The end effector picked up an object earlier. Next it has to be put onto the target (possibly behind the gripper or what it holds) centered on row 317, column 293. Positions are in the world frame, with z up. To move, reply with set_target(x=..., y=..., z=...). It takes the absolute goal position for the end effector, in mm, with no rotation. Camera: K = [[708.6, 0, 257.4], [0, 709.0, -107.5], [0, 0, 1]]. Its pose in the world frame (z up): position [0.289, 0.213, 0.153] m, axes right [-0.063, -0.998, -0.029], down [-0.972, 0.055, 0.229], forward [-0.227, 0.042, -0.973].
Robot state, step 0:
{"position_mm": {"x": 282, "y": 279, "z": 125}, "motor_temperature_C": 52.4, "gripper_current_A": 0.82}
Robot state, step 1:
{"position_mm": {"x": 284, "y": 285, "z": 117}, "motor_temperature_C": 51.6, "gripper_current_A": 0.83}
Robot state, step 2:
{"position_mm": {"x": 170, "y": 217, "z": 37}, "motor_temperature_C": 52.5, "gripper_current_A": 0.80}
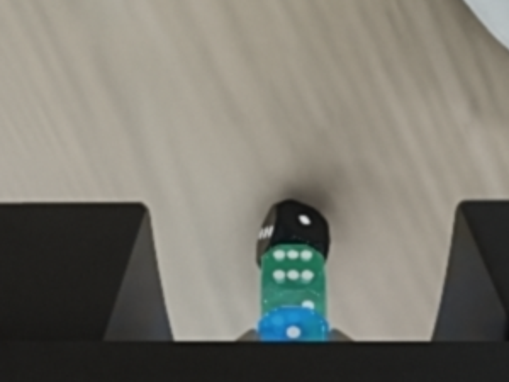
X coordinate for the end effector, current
170
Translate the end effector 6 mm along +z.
set_target(x=170, y=217, z=43)
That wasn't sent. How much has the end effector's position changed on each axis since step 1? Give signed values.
{"x": -114, "y": -68, "z": -80}
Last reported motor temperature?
52.5 C
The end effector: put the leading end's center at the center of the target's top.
set_target(x=168, y=217, z=32)
